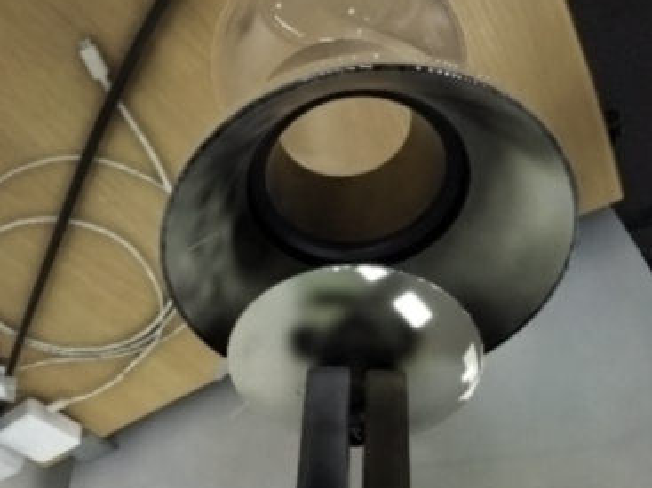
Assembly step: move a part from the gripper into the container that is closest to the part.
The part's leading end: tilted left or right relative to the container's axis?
Right
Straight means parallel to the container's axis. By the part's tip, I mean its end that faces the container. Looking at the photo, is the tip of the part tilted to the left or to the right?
To the right.
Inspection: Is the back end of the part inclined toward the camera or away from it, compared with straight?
The back end is inclined 7° toward the camera.
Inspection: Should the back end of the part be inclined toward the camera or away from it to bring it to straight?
The back end should be inclined 7° away from the camera.
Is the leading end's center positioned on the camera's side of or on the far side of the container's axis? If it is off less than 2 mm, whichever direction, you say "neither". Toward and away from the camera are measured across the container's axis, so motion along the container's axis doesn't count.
Far side
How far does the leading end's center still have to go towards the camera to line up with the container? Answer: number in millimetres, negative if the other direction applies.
16
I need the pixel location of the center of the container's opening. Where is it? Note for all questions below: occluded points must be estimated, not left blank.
(379, 264)
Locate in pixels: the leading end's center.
(355, 346)
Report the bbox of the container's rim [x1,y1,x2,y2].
[172, 72, 574, 384]
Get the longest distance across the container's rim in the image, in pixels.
406
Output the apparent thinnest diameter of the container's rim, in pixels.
307
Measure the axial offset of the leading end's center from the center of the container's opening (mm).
6
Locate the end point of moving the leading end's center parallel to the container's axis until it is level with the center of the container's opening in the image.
(352, 325)
